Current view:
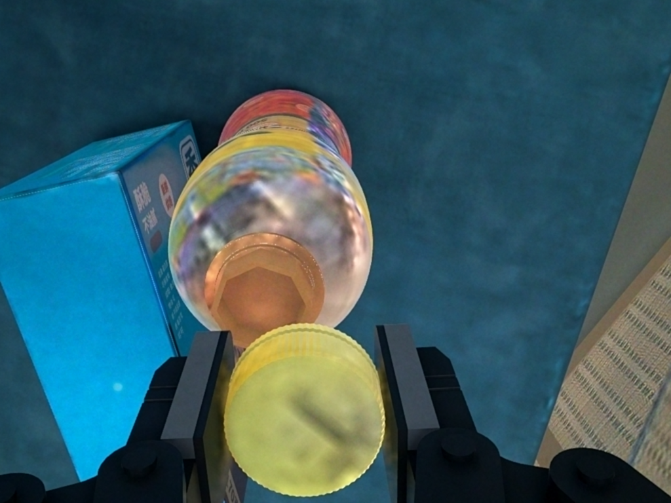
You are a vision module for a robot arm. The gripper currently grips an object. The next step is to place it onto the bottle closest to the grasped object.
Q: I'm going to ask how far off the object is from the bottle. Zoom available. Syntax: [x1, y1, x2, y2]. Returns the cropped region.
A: [130, 183, 450, 503]
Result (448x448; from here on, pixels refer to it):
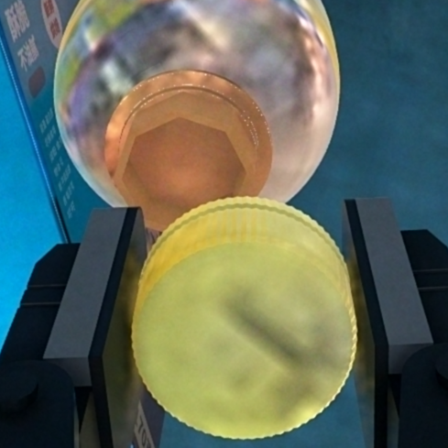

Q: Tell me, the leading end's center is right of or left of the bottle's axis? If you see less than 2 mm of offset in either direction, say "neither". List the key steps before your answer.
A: Leading end at (245, 295), bottle at (184, 175)
Gap along the axis ≈ 35.4 mm
Pushed straight on, it lands at (249, 196)
Its miss has a component of 67.6 px right
Scale that way ≈ 5.64 px/mm
Offset = 67.6 / 5.64 = 12.0 mm
So: right

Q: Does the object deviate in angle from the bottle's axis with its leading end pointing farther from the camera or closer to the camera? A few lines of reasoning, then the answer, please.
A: Leading end at (245, 295)
10 mm back along its center line: (243, 328)
If it were straight, that would be at (243, 332)
The difference has a component of 3.5 px closer to the camera
At about 6.59 px/mm, that's 3.5 / 6.59 = 0.5 mm
Its rear end leans asin(0.5 / 10) = 3° that way, so its leading end points farther from the camera
So: farther

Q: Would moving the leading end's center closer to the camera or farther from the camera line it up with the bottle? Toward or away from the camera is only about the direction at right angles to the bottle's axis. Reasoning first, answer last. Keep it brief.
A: Leading end at (245, 295), bottle at (184, 175)
Gap along the axis ≈ 35.4 mm
Pushed straight on, it lands at (249, 196)
Its miss has a component of 12.7 px farther from the camera
Scale that way ≈ 5.2 px/mm
Offset = 12.7 / 5.2 = 2.4 mm
So: closer
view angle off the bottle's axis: 23°
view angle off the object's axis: 26°
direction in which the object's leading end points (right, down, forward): [-0.02, -0.25, 0.97]
